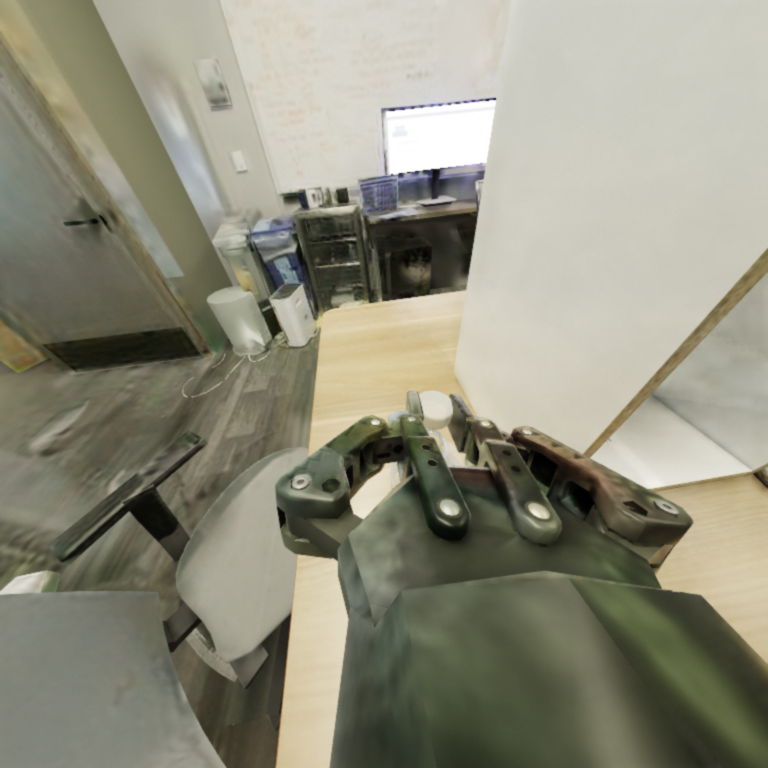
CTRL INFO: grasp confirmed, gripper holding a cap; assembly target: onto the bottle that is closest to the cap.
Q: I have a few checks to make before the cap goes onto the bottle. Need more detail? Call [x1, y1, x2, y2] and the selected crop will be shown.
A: [380, 360, 480, 460]
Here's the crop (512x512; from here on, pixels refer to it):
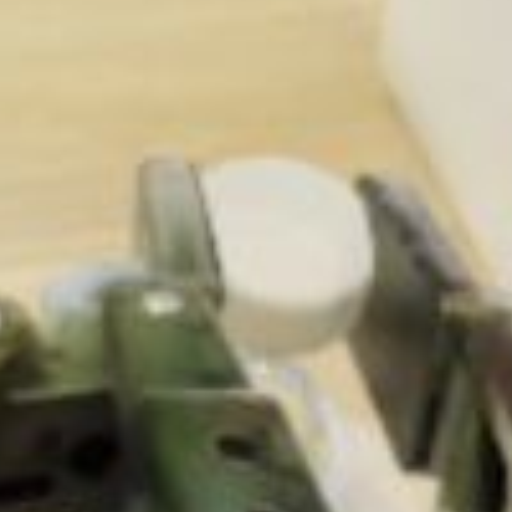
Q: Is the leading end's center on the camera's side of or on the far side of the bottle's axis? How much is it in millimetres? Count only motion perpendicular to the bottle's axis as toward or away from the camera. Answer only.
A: Far side, 0.8 mm
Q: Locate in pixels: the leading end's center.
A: (267,278)
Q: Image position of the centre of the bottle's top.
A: (256,393)
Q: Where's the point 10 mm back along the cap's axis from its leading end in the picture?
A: (281,229)
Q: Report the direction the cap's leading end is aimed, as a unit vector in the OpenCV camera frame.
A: [-0.04, 0.71, 0.70]
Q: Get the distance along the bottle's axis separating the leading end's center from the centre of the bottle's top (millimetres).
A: 25.4 mm
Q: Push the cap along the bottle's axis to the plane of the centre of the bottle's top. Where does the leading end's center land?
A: (257,389)
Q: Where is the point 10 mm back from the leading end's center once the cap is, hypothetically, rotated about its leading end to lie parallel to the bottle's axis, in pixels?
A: (272,227)
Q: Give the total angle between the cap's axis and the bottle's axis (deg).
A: 6 degrees
